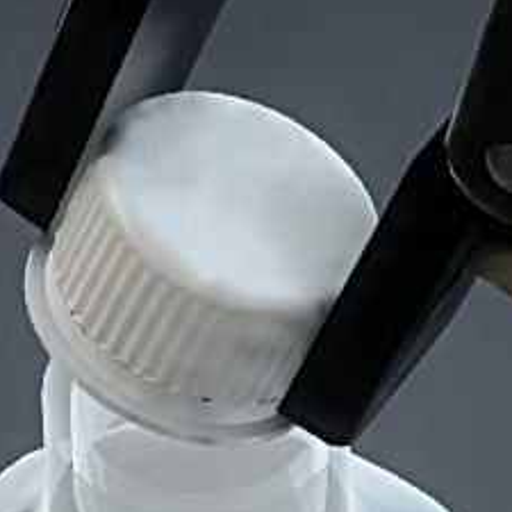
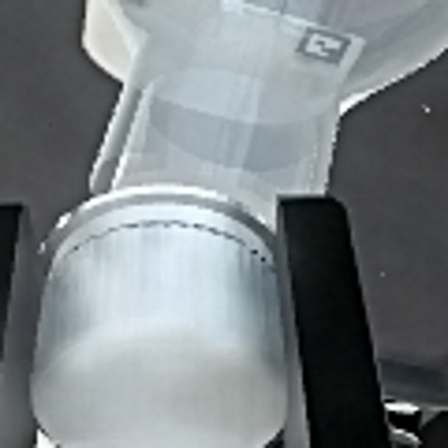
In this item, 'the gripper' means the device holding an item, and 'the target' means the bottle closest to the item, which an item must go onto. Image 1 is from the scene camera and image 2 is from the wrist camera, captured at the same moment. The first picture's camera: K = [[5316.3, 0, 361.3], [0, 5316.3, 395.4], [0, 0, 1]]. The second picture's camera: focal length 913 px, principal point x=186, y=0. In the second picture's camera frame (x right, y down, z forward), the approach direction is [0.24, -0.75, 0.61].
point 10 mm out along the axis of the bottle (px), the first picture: x=201, y=316
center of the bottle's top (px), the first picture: x=200, y=390

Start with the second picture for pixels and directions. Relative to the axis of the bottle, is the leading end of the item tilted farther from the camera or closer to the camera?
farther

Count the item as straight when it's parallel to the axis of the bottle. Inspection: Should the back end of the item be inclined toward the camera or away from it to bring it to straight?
The back end should be inclined 18° away from the camera.
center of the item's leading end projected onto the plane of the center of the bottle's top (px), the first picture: x=174, y=375
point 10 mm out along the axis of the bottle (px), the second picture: x=180, y=307
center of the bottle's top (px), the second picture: x=202, y=222
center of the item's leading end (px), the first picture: x=174, y=327
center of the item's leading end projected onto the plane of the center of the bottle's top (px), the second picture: x=178, y=216

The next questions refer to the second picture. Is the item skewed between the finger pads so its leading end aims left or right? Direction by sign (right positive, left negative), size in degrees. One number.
1

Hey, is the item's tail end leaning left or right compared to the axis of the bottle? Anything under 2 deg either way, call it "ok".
right

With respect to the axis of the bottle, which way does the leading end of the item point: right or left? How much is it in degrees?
12 deg left
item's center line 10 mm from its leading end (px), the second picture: x=162, y=350
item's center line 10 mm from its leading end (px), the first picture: x=217, y=248
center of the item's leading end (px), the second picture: x=164, y=269
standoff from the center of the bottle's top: 6.5 mm

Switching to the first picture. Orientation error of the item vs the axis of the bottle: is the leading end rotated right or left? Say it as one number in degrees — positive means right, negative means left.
-21

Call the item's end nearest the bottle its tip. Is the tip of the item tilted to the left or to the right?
The tip is tilted to the left.

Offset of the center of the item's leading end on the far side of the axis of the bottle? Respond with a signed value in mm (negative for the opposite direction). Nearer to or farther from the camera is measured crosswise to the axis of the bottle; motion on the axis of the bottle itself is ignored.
1.7

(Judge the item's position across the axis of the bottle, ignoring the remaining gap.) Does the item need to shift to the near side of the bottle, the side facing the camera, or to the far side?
near
